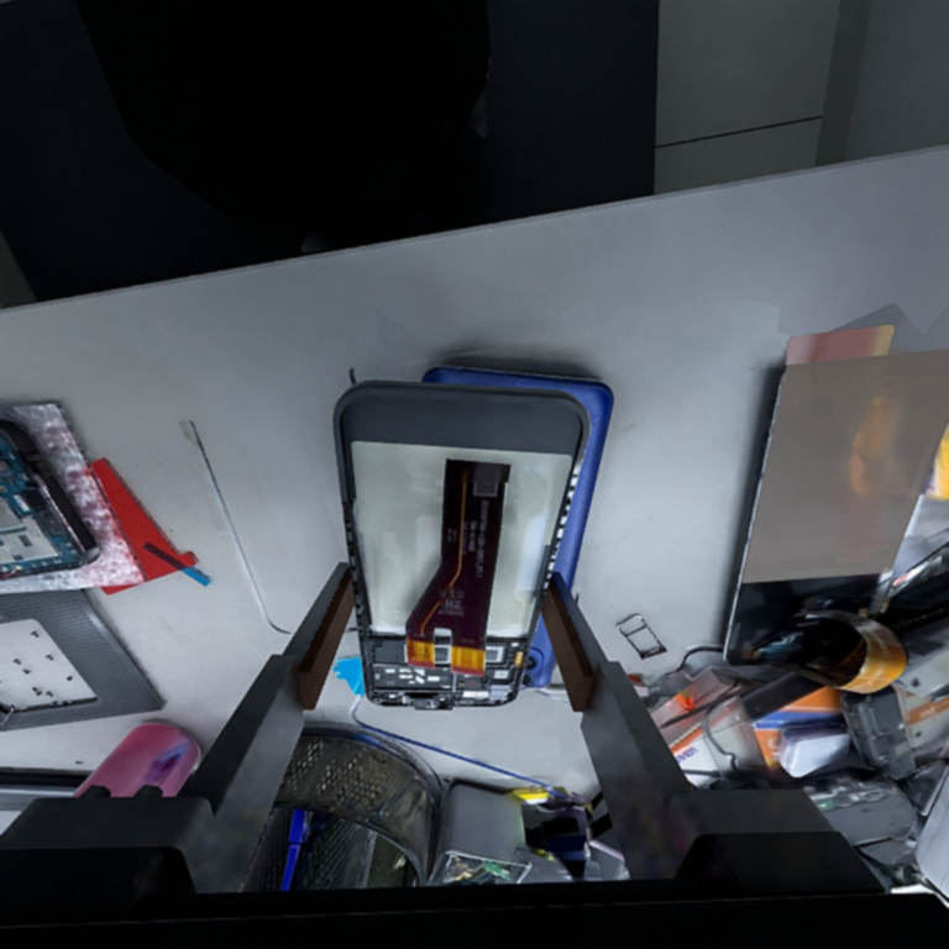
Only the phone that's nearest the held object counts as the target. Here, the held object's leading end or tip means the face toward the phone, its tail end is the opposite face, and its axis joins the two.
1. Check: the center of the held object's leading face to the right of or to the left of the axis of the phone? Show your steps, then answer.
Leading end at (450, 583), phone at (497, 559)
Gap along the axis ≈ 18.2 mm
Pushed straight on, it lands at (453, 557)
Its miss has a component of 43.2 px to the left
Scale that way ≈ 2.22 px/mm
Offset = 43.2 / 2.22 = 19.5 mm
Answer: Left

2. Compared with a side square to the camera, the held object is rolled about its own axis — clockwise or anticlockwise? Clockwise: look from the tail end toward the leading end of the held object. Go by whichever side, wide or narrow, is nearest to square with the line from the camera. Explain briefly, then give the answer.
Across its leading end, its midline runs from (356, 579) to (541, 586)
Square to the camera, that would run from (356, 581) to (542, 584)
So it's rolled about 2° clockwise
Answer: Clockwise

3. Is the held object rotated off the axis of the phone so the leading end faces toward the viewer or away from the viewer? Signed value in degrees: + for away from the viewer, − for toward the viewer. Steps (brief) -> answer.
If it were straight, the held object would be seen about 38° from end-on
It's seen about 48° from end-on
Its tail end leans 48 - 38 = 10° away from the viewer, so its leading end points toward the viewer
Answer: -10

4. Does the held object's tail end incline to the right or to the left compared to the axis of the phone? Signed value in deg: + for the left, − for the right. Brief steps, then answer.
Leading end at (450, 583)
20 mm back along its center line: (449, 626)
If it were straight, that would be at (446, 619)
The difference has a component of 2.7 px to the right
At about 2.85 px/mm, that's 2.7 / 2.85 = 0.9 mm
Its tail end leans asin(0.9 / 20) = 3° that way, so its leading end points to the left
Answer: -3

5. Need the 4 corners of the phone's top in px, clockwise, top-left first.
(421, 367), (619, 385), (549, 692), (410, 682)

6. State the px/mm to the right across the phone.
2.2

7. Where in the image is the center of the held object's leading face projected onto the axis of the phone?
(499, 585)
